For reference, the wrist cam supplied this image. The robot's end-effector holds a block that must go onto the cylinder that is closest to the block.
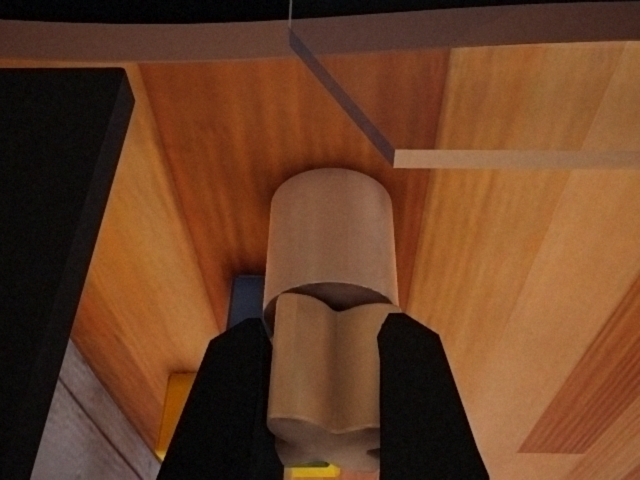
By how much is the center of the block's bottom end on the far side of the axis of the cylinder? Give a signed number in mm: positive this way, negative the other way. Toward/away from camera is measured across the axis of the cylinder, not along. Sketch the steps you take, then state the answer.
Leading end at x=330, y=328, cylinder at x=330, y=319
Gap along the axis ≈ 2.5 mm
Pushed straight on, it lands at x=330, y=317
Its miss has a component of 1.8 px to the near side
Scale that way ≈ 2.35 px/mm
Offset = 1.8 / 2.35 = 0.8 mm
Answer: -0.8
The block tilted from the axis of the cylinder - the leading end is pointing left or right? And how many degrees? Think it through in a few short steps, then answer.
Leading end at x=330, y=328
20 mm back along its center line: x=328, y=420
If it were straight, that would be at x=329, y=421
The difference has a component of 1.3 px left
At about 5.29 px/mm, that's 1.3 / 5.29 = 0.2 mm
Its rear end leans asin(0.2 / 20) = 1° that way, so its leading end points right
Answer: 1 deg right
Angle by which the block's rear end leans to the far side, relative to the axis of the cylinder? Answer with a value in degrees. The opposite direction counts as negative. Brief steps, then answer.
Leading end at x=330, y=328
20 mm back along its center line: x=328, y=420
If it were straight, that would be at x=329, y=421
The difference has a component of 0.8 px to the near side
At about 1.94 px/mm, that's 0.8 / 1.94 = 0.4 mm
Its rear end leans asin(0.4 / 20) = 1° that way, so its leading end points to the far side
Answer: -1
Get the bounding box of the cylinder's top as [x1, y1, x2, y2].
[263, 282, 399, 350]
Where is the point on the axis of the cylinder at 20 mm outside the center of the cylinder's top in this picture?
x=329, y=410
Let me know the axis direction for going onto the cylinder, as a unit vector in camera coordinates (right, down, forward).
[0.02, -0.80, 0.59]
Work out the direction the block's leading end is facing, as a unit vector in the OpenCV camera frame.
[0.03, -0.79, 0.61]
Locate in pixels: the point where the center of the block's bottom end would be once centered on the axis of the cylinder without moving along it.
x=330, y=330
